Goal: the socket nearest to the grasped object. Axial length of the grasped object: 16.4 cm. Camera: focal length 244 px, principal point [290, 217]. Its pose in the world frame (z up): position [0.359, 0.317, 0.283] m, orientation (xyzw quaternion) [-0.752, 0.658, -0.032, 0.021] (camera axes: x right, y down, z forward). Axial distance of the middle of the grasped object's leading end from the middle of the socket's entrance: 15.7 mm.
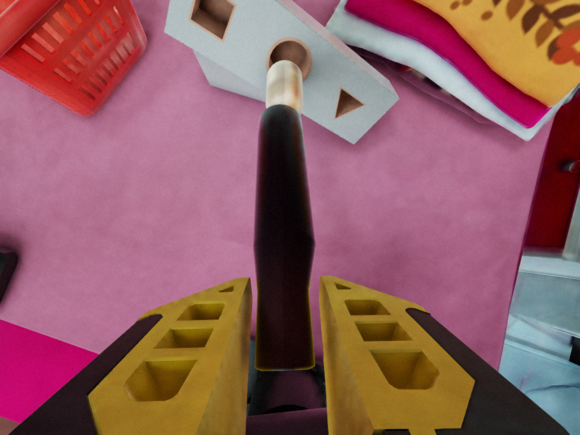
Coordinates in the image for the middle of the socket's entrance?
[288, 65]
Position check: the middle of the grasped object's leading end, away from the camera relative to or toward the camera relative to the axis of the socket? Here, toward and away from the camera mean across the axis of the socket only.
away
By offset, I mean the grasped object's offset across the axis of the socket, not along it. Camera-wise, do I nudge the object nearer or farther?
nearer
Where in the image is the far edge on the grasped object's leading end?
[285, 95]
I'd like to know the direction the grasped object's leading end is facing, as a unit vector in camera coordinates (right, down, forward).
[-0.04, -0.82, 0.57]
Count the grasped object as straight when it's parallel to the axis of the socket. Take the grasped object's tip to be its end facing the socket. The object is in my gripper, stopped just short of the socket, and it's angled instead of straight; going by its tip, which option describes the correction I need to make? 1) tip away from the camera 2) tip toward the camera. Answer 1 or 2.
1
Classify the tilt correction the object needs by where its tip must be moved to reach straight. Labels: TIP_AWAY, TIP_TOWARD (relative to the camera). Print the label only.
TIP_AWAY
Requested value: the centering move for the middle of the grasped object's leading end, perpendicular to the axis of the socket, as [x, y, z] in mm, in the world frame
[1.5, -3.2, 1.5]
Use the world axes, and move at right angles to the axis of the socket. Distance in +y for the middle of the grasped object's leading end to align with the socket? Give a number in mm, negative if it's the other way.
-3
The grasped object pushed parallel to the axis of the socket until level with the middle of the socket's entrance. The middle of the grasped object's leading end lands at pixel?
[284, 67]
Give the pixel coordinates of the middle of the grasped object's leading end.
[284, 78]
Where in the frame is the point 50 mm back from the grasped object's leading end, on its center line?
[286, 123]
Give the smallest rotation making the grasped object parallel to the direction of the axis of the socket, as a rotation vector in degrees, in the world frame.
[-1, 2, 0]
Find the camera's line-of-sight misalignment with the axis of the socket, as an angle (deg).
21°
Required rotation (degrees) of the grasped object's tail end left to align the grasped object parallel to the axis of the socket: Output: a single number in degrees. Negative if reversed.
0
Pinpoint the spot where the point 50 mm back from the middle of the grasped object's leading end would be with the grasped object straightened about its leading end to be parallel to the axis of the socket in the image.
[285, 121]
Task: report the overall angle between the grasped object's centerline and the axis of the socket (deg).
2°
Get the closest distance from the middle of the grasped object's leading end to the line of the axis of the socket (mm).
4 mm
